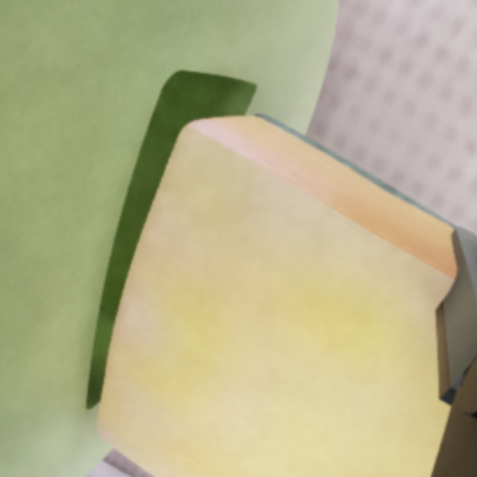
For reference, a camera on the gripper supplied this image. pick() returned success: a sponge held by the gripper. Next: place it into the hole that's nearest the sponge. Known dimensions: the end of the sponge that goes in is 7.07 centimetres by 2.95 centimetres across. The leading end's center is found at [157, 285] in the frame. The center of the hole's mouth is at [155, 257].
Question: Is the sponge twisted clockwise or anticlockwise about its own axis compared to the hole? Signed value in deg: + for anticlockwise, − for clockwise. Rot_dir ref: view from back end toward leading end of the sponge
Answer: 0.6
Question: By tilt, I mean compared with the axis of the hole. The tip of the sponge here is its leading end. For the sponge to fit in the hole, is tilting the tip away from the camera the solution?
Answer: Yes
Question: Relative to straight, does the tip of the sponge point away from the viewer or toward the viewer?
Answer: toward
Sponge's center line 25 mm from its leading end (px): [269, 358]
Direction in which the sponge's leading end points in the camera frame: [-0.86, -0.52, 0.00]
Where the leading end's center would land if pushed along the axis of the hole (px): [144, 276]
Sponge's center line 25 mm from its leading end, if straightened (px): [269, 357]
